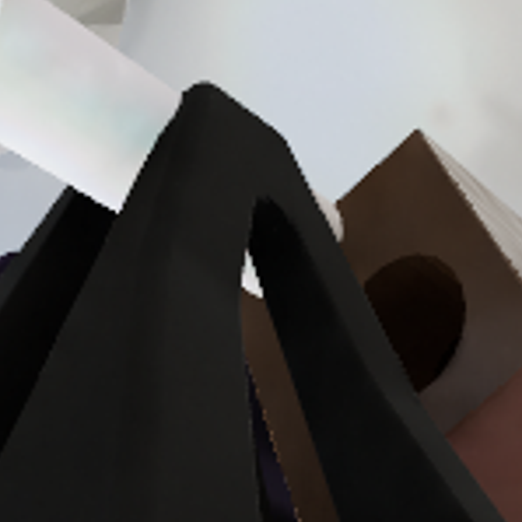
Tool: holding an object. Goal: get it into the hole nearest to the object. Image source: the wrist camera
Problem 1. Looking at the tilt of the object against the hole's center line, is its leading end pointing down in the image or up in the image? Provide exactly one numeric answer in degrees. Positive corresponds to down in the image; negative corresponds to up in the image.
-2
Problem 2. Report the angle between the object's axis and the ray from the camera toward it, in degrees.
49°
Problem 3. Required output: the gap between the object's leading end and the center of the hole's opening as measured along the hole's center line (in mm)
18 mm
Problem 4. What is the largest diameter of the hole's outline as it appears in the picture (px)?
155 px
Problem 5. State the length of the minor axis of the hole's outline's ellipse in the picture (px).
113 px
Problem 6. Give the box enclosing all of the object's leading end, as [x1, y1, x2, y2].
[254, 196, 343, 305]
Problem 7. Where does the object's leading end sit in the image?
[298, 249]
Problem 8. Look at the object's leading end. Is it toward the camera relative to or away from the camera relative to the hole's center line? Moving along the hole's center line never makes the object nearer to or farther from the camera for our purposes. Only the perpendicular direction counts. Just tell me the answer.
away
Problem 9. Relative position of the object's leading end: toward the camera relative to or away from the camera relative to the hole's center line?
away
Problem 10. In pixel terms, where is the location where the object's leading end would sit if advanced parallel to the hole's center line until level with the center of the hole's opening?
[386, 311]
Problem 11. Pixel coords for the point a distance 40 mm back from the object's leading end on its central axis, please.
[44, 84]
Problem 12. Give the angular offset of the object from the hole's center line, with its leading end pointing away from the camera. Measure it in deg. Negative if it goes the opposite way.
1
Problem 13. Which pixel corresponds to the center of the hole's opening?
[401, 325]
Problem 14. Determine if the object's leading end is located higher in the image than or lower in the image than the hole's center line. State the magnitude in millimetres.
0 mm
